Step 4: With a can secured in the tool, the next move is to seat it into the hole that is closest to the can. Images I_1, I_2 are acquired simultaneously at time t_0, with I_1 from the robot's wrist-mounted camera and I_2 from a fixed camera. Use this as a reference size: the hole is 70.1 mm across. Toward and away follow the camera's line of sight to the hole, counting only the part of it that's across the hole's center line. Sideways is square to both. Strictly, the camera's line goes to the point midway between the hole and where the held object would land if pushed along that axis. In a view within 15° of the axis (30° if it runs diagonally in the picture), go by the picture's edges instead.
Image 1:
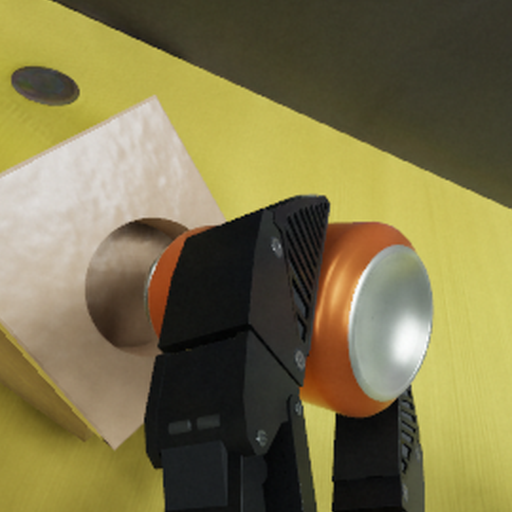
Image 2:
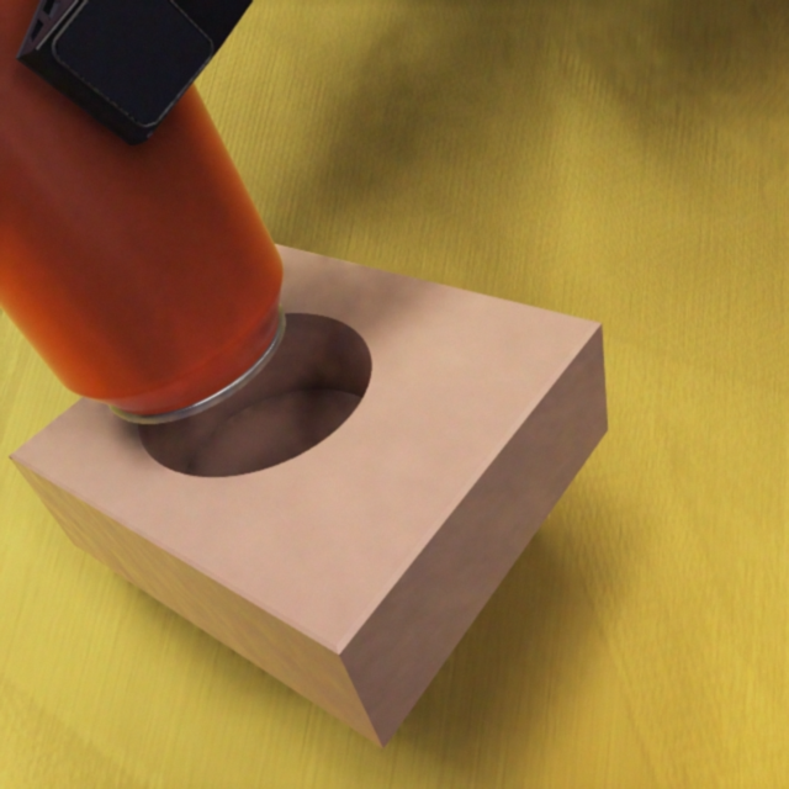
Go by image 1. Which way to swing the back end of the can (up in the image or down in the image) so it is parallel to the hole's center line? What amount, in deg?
1 degree up
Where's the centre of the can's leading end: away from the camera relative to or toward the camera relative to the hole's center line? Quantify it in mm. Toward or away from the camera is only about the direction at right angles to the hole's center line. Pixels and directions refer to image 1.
11.5 mm away
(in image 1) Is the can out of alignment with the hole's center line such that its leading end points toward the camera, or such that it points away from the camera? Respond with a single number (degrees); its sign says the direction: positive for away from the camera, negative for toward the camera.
-7
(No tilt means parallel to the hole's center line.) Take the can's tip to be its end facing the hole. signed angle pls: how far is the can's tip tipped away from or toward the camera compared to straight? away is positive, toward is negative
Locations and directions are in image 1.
-7°
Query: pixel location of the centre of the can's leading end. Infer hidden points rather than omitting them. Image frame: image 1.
[193, 293]
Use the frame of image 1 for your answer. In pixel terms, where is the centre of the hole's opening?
[157, 287]
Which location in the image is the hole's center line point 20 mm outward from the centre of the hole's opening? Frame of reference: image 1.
[175, 290]
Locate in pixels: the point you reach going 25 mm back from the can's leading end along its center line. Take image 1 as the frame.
[224, 298]
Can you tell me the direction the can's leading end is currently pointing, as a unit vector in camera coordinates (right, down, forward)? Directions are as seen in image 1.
[-0.72, -0.08, 0.68]
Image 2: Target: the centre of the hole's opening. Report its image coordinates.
[254, 386]
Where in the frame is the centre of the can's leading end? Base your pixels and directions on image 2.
[196, 354]
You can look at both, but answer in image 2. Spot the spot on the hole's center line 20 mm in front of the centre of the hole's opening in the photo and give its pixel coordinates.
[231, 333]
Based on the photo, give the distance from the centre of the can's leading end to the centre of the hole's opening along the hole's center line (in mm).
15.9
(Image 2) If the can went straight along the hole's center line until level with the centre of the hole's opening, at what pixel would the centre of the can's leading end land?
[216, 396]
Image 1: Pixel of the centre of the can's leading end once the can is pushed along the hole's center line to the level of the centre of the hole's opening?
[178, 291]
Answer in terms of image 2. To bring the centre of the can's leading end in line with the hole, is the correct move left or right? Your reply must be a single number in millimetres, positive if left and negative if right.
-11.0
